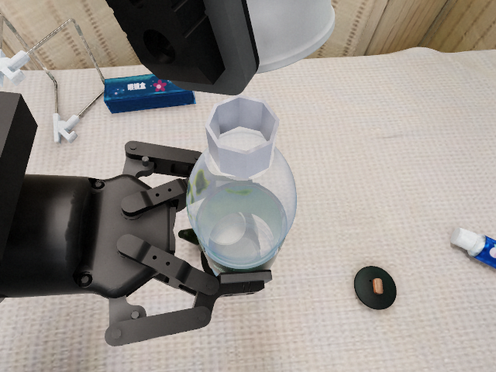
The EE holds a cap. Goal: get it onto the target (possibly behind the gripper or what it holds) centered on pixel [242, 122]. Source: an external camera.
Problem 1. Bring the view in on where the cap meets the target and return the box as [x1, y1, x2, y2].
[150, 0, 390, 240]
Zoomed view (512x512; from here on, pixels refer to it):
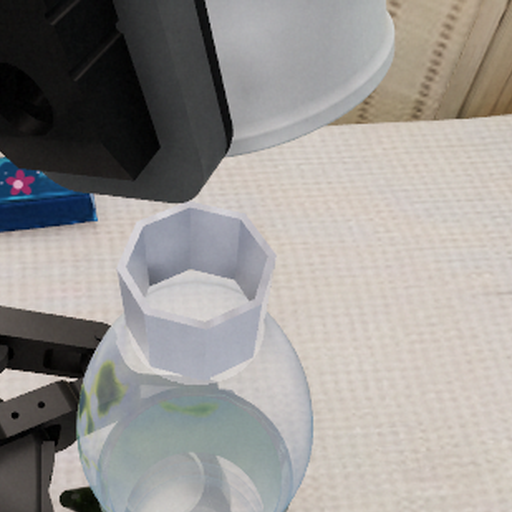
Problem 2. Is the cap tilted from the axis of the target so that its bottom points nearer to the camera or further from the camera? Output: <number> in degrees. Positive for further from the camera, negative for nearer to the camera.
-11
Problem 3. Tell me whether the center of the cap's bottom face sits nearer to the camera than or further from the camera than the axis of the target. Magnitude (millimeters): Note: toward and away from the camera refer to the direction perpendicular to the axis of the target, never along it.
Nearer, 1 mm
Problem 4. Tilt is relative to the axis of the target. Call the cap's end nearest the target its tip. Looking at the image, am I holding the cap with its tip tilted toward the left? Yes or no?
No
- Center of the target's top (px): [197, 261]
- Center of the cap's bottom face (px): [243, 74]
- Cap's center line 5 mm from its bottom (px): [234, 30]
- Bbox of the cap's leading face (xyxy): [105, 3, 394, 161]
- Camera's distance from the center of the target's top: 11.0 cm
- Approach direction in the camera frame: [-0.02, 0.45, 0.89]
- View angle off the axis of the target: 39 degrees
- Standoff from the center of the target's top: 36 mm
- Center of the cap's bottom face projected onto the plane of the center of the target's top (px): [229, 268]
